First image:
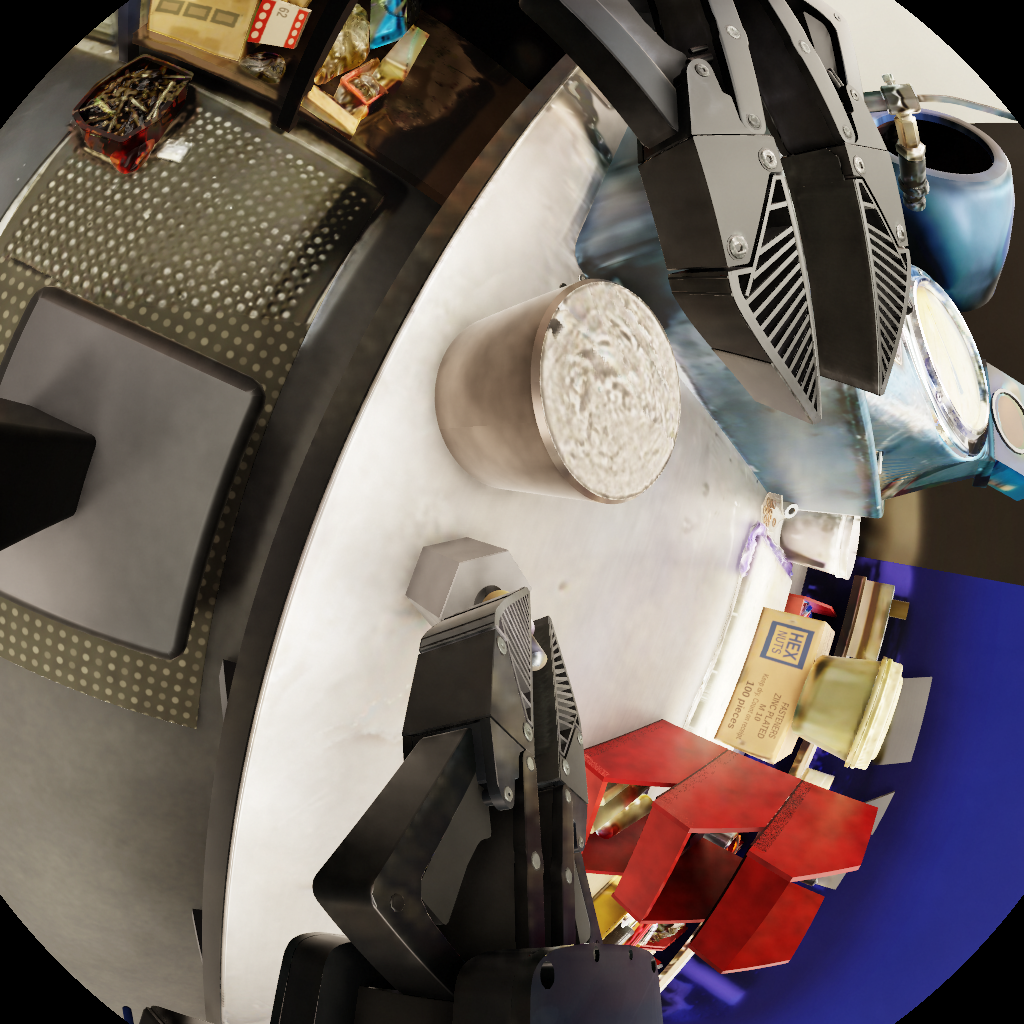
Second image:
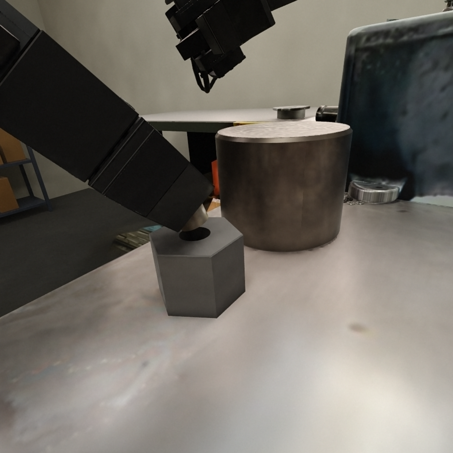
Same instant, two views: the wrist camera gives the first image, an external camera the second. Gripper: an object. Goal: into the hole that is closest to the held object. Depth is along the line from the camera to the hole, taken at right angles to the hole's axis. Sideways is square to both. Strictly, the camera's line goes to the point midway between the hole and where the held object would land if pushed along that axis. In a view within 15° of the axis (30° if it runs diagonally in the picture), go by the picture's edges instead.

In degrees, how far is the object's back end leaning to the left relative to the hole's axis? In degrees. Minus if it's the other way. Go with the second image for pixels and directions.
19.0
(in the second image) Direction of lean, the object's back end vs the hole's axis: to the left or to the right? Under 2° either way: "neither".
left
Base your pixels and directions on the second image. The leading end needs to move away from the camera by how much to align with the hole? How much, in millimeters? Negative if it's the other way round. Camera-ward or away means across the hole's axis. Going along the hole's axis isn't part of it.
-0.1
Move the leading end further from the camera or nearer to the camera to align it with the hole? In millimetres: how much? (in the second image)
nearer, 0.1 mm
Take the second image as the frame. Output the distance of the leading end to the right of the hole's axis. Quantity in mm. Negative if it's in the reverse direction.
0.5
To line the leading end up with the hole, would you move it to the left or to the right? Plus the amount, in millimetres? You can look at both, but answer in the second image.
left, 0.5 mm
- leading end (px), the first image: [498, 606]
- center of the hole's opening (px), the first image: [489, 602]
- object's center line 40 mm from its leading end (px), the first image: [534, 658]
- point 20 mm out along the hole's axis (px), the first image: [518, 616]
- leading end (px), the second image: [194, 222]
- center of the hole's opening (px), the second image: [194, 233]
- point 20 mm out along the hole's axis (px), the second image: [190, 195]
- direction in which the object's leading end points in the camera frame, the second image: [0.37, 0.81, 0.46]
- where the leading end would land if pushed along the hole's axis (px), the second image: [195, 233]
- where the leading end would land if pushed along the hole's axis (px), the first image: [490, 601]
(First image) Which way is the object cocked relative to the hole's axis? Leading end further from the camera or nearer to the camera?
further
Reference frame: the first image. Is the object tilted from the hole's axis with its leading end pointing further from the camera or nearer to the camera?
further
